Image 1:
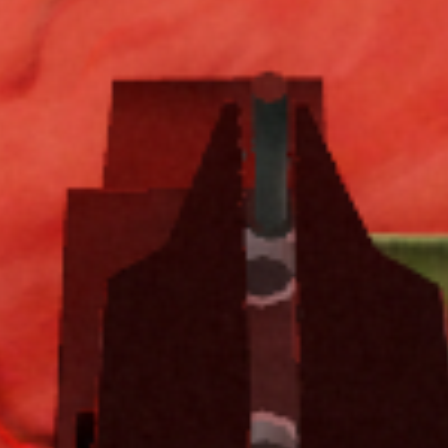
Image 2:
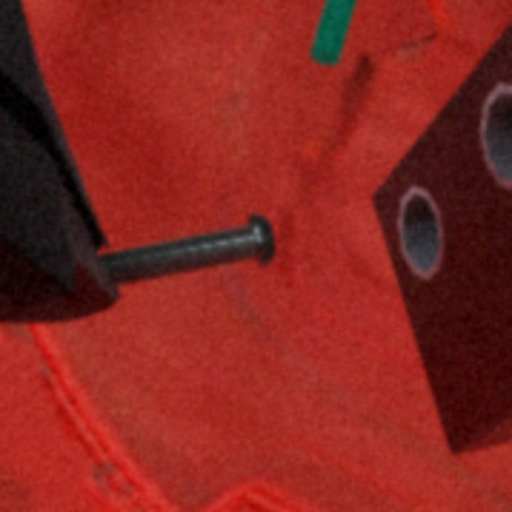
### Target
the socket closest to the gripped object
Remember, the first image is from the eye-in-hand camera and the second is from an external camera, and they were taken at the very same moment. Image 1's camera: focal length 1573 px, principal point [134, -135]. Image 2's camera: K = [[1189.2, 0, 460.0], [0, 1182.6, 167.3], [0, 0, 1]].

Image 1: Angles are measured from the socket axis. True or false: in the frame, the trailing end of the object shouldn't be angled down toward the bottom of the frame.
False

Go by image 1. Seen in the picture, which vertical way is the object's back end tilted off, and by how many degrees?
Up, 15°

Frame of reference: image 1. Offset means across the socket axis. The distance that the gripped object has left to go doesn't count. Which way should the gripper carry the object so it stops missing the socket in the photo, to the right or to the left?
It should carry it to the left.

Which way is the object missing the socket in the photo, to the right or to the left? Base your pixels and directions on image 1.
It's missing it to the right.
